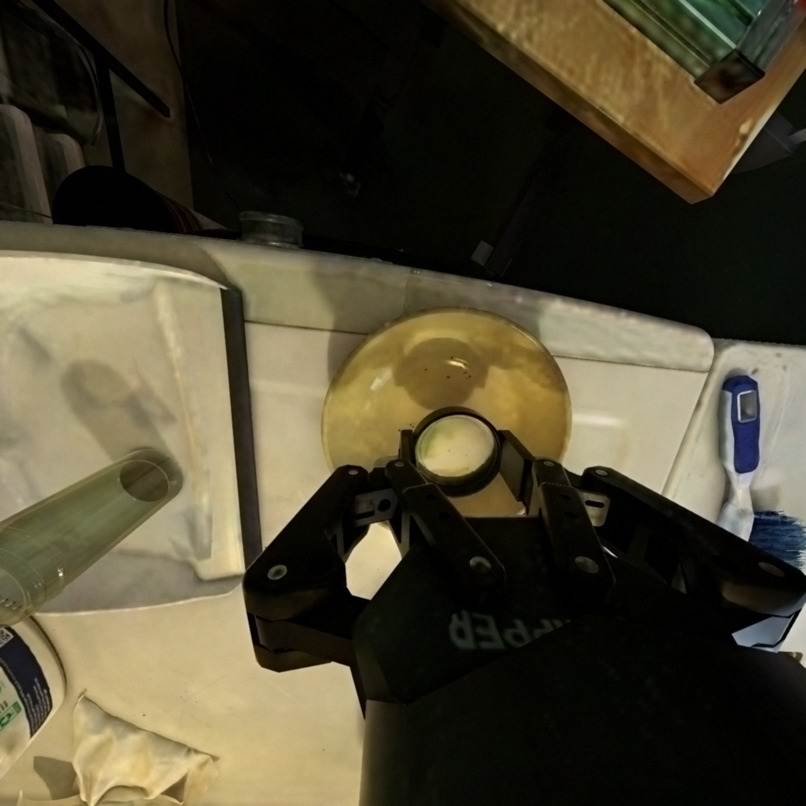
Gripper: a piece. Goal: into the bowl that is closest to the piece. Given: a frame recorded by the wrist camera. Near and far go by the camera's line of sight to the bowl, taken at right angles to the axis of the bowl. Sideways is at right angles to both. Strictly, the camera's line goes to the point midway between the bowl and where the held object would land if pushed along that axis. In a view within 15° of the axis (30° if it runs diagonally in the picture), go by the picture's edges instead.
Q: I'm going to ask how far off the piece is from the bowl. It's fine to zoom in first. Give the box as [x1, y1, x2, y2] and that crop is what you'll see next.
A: [240, 170, 670, 600]
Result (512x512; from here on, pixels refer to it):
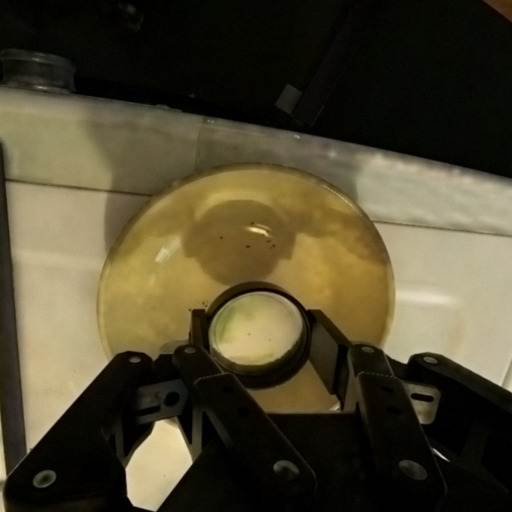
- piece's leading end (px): (253, 330)
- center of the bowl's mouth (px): (245, 317)
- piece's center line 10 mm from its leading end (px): (257, 339)
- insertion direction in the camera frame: [-0.01, -0.27, 0.96]
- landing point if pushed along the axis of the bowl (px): (252, 328)

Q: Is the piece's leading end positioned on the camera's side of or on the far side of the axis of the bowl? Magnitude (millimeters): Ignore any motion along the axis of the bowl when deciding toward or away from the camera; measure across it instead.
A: far side, 6.4 mm

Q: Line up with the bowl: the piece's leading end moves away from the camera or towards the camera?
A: towards
